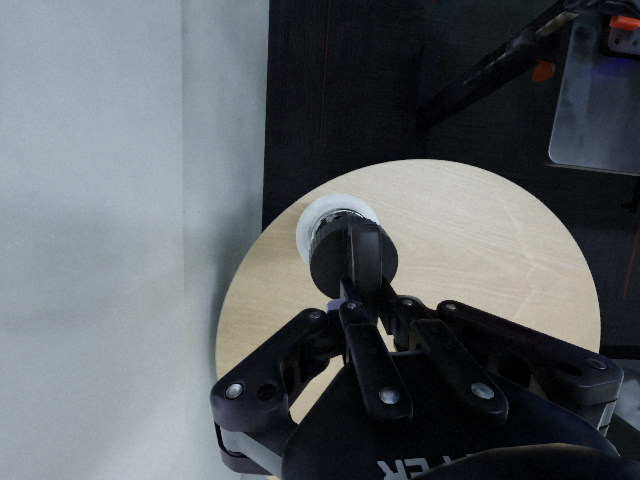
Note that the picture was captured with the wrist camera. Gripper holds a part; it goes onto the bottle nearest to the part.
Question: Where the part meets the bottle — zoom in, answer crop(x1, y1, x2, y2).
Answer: crop(260, 170, 440, 350)
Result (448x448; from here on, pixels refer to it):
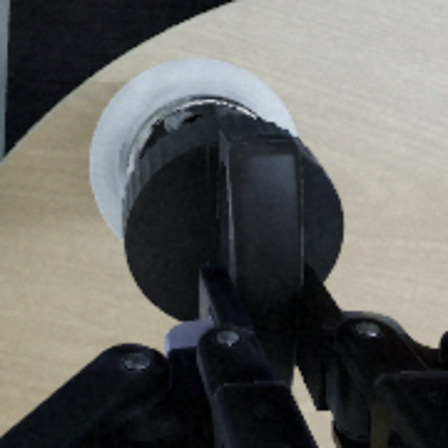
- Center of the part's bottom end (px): (224, 209)
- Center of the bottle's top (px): (208, 178)
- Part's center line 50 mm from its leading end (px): (255, 296)
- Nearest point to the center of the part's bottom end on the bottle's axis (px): (216, 186)
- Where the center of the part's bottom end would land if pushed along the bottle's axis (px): (215, 199)

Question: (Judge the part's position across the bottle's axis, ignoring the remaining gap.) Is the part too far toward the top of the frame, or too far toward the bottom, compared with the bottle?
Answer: Too far toward the bottom

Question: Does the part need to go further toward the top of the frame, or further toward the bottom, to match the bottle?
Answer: Further toward the top

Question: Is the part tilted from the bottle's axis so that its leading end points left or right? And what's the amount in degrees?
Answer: Left, 0.8°

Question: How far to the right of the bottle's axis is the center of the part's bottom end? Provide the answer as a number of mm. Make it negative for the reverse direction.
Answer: 2.6

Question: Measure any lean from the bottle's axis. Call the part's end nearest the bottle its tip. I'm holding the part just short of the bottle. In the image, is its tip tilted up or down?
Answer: Up

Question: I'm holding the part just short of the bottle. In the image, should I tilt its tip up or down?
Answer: Down
